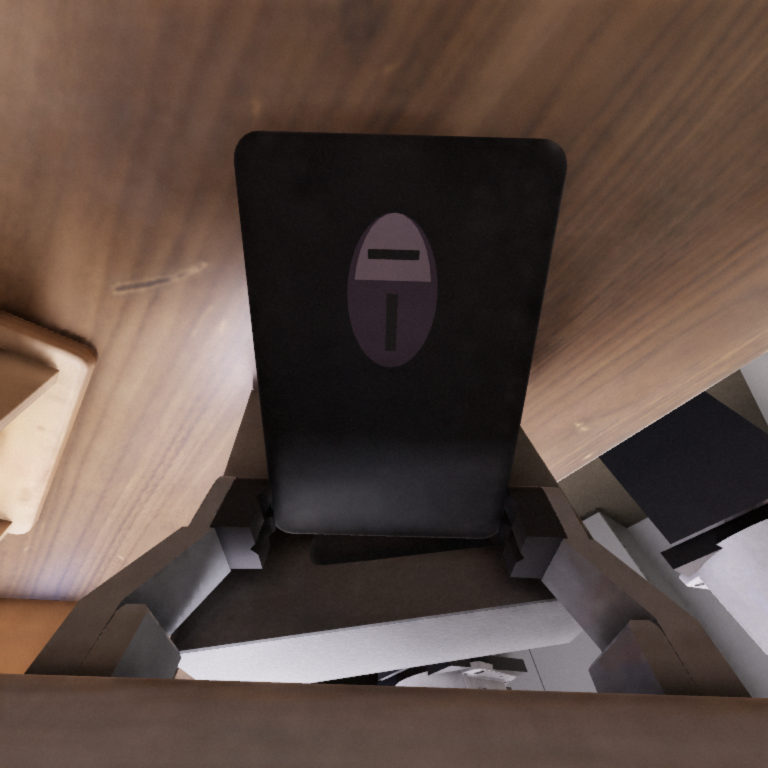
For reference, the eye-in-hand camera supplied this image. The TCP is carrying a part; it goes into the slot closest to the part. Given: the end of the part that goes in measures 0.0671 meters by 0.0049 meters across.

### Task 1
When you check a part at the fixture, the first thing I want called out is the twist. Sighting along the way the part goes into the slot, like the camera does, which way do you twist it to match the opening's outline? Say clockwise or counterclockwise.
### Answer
counterclockwise
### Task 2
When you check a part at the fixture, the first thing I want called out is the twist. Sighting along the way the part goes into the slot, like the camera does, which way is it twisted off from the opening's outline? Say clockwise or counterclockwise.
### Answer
clockwise
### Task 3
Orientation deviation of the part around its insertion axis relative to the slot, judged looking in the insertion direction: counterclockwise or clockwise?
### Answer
clockwise
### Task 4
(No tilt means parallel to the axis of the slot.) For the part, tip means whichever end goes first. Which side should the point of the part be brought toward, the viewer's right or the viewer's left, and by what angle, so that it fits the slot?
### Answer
The viewer's left, 2.0°
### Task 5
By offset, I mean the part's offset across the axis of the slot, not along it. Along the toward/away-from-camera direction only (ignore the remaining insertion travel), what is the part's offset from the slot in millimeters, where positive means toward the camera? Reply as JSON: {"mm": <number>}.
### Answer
{"mm": 4}
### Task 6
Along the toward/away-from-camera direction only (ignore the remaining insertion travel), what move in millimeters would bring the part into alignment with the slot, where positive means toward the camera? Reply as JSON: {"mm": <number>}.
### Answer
{"mm": -4}
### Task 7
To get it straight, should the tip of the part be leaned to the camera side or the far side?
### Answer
Lean it 17.2° to the far side.
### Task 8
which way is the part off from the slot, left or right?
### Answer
left
